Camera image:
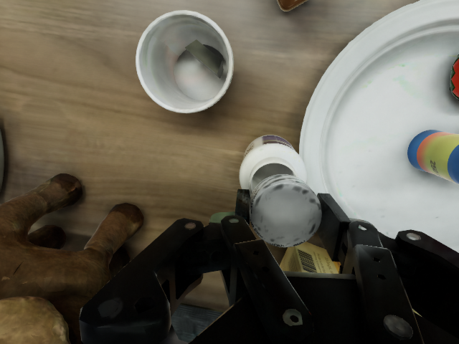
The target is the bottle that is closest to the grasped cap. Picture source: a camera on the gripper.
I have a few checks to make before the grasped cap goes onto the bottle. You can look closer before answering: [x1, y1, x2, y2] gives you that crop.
[210, 130, 350, 270]
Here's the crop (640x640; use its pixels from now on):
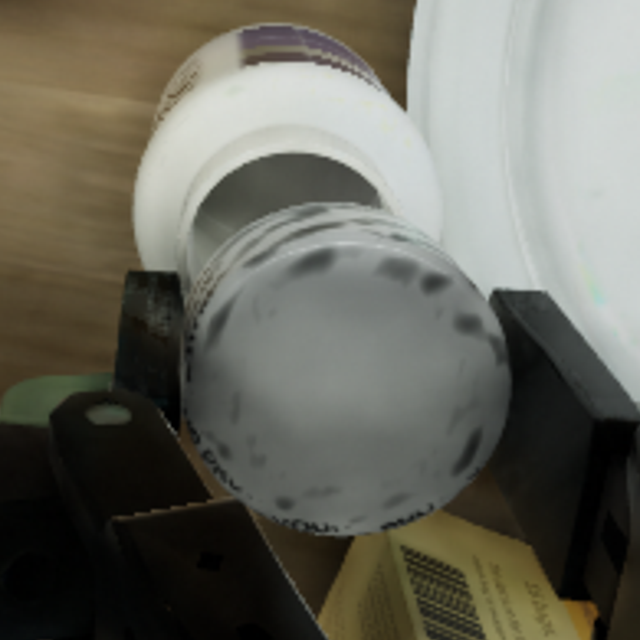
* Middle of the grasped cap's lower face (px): [327, 341]
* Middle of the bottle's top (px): [293, 256]
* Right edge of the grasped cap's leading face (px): [474, 311]
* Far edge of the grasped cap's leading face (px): [354, 473]
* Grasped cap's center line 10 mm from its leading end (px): [338, 368]
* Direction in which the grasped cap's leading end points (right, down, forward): [0.05, -0.23, 0.97]
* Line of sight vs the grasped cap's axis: 21 degrees
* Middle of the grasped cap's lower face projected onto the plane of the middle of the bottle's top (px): [324, 327]
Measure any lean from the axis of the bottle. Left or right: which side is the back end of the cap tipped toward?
Right
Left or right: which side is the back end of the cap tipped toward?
Right
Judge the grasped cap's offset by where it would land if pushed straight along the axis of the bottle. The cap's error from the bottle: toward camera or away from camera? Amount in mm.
Away from camera, 10.7 mm.
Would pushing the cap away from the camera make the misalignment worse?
Yes
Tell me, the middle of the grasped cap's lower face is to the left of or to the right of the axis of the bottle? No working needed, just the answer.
Right
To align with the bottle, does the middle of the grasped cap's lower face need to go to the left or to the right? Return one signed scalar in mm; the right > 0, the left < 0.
-2.1
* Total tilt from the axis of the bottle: 3 degrees
